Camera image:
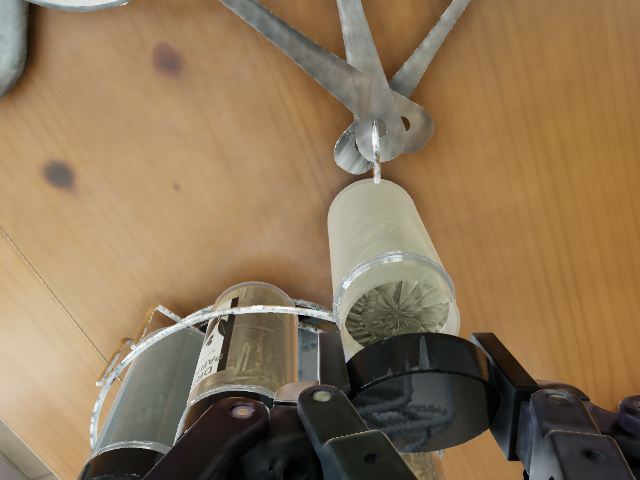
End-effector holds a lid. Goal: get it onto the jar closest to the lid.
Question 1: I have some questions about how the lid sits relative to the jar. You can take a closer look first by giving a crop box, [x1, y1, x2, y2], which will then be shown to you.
[300, 240, 540, 480]
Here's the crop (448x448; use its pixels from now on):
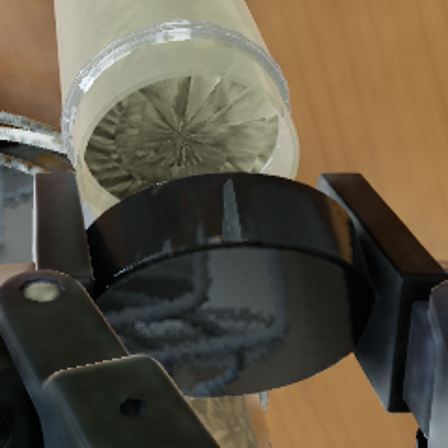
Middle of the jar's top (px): (187, 165)

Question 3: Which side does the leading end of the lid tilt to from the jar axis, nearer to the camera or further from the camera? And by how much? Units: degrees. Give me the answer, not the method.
14° nearer

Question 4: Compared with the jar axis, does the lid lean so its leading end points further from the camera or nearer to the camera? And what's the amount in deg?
14° nearer
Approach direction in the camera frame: [-0.02, -0.45, 0.89]
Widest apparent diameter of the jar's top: 227 px
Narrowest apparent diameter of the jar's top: 181 px
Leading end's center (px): (213, 259)

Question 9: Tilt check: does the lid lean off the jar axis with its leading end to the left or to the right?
Right

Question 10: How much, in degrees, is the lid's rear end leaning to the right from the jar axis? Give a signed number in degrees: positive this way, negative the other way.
-4
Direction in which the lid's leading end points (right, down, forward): [-0.01, -0.66, 0.75]
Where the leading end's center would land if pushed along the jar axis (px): (190, 174)
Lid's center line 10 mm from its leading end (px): (223, 316)

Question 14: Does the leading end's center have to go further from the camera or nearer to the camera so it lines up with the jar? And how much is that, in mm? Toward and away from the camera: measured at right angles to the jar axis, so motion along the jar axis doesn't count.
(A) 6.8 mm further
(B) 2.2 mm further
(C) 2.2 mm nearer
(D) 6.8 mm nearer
C

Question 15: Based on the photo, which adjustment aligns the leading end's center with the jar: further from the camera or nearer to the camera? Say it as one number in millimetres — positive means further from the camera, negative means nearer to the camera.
-2.2
